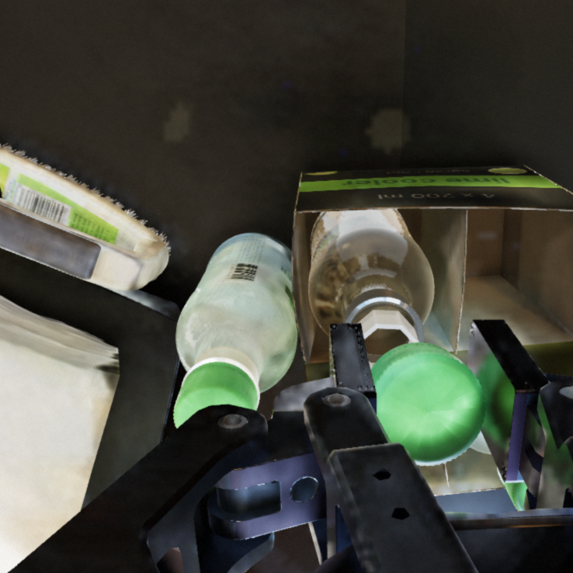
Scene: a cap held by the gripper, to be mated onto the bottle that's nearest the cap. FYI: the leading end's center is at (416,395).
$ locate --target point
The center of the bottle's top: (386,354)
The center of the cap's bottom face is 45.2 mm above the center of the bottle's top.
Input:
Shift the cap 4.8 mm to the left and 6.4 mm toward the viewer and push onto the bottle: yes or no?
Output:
No. That move goes the wrong way. Tilt the cap's tail end 5 degrees to the left and 12 degrees away from the viewer, pivoting on its leading end. Shift the cap 4.8 mm to the left and 6.4 mm away from the viewer. Then push it straight on.
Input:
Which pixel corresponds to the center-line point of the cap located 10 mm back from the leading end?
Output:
(423,404)
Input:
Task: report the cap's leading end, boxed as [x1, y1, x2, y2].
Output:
[363, 342, 469, 447]
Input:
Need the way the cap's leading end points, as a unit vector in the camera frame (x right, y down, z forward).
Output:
[-0.02, -0.19, 0.98]
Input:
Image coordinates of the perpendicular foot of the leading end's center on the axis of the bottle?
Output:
(403,423)
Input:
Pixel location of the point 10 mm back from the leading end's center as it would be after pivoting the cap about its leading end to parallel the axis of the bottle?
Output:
(422,414)
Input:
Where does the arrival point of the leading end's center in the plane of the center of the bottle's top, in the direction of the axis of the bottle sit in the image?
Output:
(397,331)
